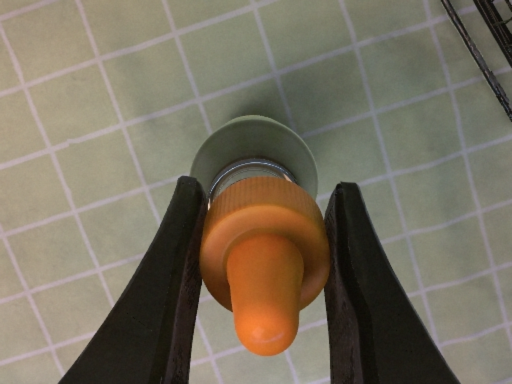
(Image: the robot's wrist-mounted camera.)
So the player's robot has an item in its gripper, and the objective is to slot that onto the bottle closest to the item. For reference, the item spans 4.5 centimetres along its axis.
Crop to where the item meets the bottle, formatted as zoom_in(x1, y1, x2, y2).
zoom_in(120, 124, 380, 384)
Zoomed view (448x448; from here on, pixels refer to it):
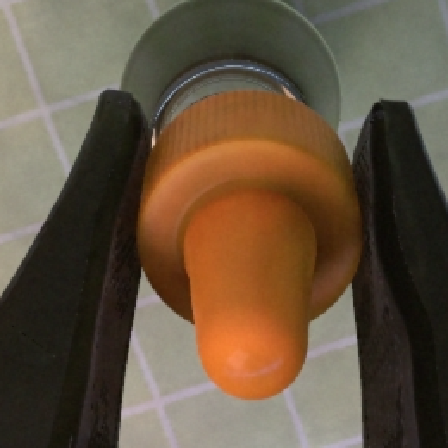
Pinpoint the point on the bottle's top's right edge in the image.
x=302, y=147
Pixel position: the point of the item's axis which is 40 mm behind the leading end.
x=252, y=346
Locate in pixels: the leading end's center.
x=248, y=186
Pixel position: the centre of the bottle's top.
x=232, y=148
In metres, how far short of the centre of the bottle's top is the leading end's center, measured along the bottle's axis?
Hard to tell when looking along the axis: probably 0.0180 to 0.0340 m. A side view would help.
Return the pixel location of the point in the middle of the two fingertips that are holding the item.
x=250, y=133
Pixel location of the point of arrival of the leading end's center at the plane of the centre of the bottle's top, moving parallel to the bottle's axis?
x=243, y=147
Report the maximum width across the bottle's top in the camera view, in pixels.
140 px
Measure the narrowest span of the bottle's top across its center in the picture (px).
135 px
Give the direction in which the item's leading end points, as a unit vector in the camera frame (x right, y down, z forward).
[0.00, -0.34, 0.94]
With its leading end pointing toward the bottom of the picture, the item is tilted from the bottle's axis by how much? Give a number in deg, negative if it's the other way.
-10.0
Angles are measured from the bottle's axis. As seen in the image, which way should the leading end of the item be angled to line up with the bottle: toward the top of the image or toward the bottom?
bottom
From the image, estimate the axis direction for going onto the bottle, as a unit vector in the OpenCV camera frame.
[-0.01, -0.17, 0.98]
